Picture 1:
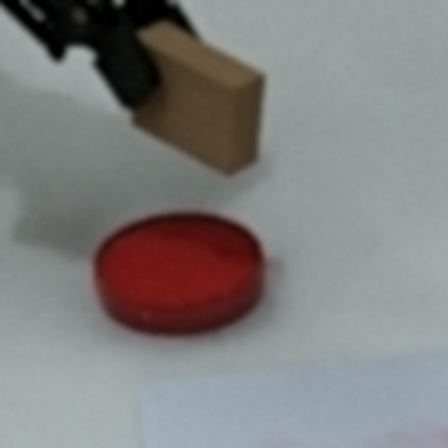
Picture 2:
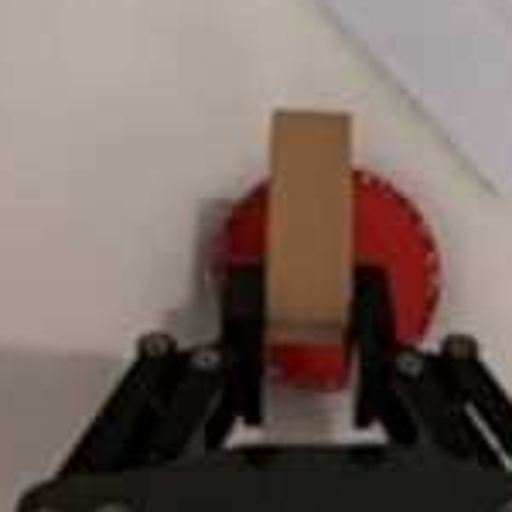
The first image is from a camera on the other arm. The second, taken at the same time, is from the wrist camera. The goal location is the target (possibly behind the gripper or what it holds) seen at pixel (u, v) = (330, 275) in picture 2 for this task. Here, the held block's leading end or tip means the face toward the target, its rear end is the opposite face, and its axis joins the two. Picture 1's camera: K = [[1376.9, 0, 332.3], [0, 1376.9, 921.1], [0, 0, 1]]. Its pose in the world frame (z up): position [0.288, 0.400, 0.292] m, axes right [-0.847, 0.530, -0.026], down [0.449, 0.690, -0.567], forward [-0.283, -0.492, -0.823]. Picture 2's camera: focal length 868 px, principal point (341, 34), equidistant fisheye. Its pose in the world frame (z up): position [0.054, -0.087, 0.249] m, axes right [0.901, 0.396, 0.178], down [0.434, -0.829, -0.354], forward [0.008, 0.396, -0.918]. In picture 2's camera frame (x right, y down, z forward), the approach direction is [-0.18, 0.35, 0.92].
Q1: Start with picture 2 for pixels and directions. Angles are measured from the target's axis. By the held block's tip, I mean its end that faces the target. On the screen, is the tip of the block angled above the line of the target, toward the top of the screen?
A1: No

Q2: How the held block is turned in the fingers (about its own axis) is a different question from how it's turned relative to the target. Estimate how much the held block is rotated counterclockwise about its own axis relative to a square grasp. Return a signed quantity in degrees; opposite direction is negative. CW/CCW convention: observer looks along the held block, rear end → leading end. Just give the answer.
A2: -1

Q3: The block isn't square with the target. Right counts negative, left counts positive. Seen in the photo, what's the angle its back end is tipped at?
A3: 5°

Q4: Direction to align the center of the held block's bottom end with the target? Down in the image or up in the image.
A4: down

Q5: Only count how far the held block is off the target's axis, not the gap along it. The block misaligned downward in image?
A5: No
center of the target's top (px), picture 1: (178, 257)
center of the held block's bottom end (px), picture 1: (194, 143)
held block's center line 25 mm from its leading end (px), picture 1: (198, 68)
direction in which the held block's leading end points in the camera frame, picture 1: [-0.14, 0.56, 0.82]
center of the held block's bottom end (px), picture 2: (303, 248)
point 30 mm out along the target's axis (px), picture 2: (351, 264)
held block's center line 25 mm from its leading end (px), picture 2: (309, 217)
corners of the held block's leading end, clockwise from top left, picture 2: (270, 157), (340, 160), (339, 344), (263, 342)
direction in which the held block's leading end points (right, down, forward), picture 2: [-0.09, 0.48, 0.87]
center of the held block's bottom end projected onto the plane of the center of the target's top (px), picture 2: (285, 264)
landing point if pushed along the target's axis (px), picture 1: (204, 244)

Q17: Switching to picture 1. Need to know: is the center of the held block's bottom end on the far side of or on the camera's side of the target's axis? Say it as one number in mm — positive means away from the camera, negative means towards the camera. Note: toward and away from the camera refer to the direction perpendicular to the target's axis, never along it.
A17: +7

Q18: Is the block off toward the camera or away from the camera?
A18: away from the camera
